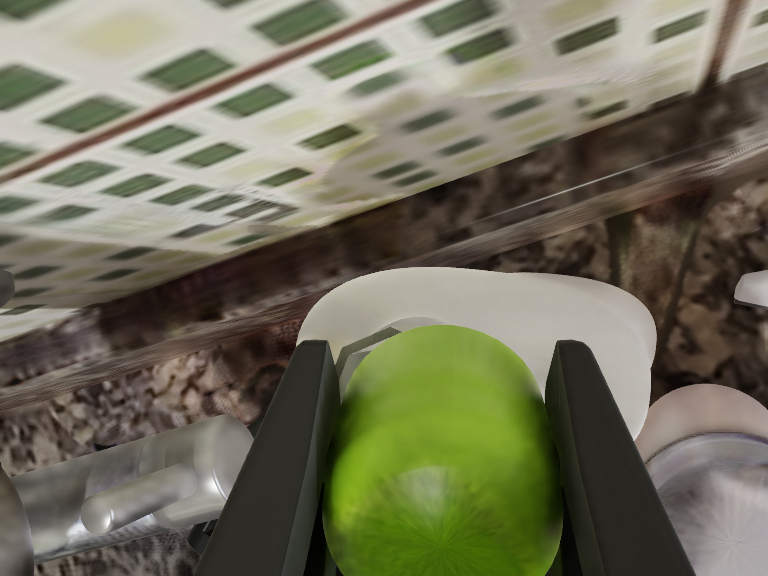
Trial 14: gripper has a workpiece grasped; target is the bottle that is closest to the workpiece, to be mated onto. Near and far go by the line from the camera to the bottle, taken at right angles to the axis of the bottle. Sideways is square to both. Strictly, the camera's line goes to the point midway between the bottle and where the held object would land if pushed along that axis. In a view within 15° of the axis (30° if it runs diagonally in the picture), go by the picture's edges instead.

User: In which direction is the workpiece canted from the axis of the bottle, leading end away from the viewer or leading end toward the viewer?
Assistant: away
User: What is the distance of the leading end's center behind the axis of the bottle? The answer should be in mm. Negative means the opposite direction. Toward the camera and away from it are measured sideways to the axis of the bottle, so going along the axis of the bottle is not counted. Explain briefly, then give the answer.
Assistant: Leading end at (442, 418), bottle at (390, 400)
Gap along the axis ≈ 9.5 mm
Pushed straight on, it lands at (458, 408)
Its miss has a component of 56.7 px toward the viewer
Scale that way ≈ 6.69 px/mm
Offset = 56.7 / 6.69 = 8.5 mm
Answer: -8.5
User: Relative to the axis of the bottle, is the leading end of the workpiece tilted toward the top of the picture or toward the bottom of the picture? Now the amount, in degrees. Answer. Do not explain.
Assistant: up, 20°
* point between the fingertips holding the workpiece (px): (441, 362)
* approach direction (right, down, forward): [0.31, 0.00, 0.95]
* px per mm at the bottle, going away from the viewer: 6.5
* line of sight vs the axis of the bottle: 19°
